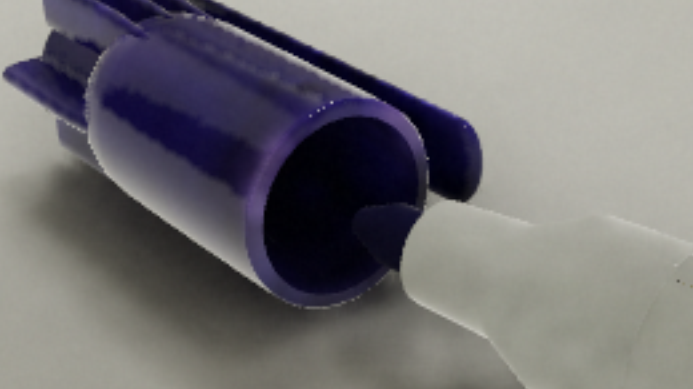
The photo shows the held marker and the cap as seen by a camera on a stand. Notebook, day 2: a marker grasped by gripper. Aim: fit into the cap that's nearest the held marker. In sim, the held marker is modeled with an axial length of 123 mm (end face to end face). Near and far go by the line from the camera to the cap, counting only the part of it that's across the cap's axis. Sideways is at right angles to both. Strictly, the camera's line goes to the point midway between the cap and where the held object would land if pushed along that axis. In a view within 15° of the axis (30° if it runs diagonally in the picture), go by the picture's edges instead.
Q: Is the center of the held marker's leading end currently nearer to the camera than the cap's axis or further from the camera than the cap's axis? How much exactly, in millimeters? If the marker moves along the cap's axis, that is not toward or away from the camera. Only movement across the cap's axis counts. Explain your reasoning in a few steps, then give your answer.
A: Leading end at (356, 219), cap at (341, 206)
Gap along the axis ≈ 2.3 mm
Pushed straight in, it lands at (337, 208)
Its miss has a component of 2.9 px nearer to the camera
Scale that way ≈ 10.81 px/mm
Offset = 2.9 / 10.81 = 0.3 mm
Answer: 0.3 mm nearer
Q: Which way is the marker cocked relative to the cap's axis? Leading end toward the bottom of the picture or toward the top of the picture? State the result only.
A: Down
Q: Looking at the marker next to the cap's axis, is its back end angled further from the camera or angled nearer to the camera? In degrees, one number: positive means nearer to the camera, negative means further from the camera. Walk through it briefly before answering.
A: Leading end at (356, 219)
20 mm back along its center line: (586, 312)
If it were straight, that would be at (544, 329)
The difference has a component of 30.7 px further from the camera
At about 10.71 px/mm, that's 30.7 / 10.71 = 2.9 mm
Its back end leans asin(2.9 / 20) = 8° that way, so its leading end points nearer to the camera
Answer: -8
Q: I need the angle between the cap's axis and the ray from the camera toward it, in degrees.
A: 41
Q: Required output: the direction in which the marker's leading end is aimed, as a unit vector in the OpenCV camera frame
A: [-0.72, -0.33, 0.61]
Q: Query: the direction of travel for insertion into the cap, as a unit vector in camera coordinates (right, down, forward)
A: [-0.58, -0.38, 0.72]
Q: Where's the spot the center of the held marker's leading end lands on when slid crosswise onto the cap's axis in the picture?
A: (361, 217)
